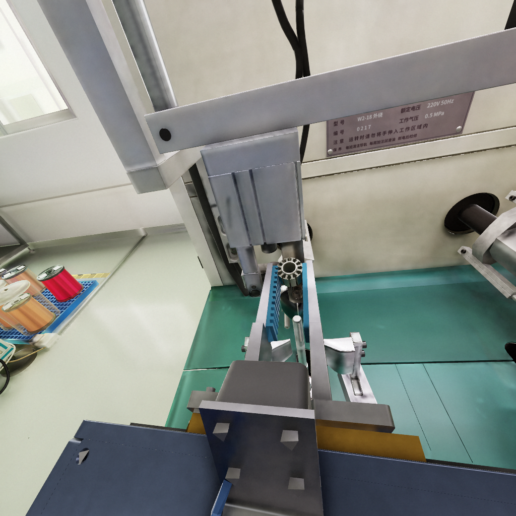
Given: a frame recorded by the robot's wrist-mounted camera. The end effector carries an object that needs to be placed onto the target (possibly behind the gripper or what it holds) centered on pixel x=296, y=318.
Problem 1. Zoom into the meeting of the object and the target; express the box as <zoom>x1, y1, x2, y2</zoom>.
<zoom>240, 240, 350, 350</zoom>
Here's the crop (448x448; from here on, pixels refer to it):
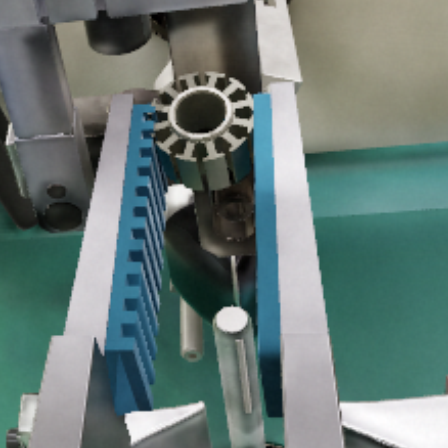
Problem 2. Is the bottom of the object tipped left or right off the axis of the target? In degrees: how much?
right, 3 degrees
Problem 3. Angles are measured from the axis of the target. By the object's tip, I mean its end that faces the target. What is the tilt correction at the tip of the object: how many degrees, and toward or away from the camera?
15° toward the camera
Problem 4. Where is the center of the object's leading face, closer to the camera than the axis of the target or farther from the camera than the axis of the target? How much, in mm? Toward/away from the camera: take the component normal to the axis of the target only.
farther, 5.9 mm
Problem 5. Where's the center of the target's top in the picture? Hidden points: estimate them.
[231, 318]
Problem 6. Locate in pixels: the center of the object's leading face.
[208, 149]
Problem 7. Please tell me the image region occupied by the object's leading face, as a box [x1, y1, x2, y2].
[157, 106, 260, 193]
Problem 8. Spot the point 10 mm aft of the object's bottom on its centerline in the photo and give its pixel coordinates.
[201, 116]
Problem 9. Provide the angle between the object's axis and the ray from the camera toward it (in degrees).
33 degrees
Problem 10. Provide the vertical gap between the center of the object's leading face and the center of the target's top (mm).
38.7 mm
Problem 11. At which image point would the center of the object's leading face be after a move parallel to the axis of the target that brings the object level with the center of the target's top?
[227, 294]
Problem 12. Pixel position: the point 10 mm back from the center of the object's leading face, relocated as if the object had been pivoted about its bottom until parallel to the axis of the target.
[202, 104]
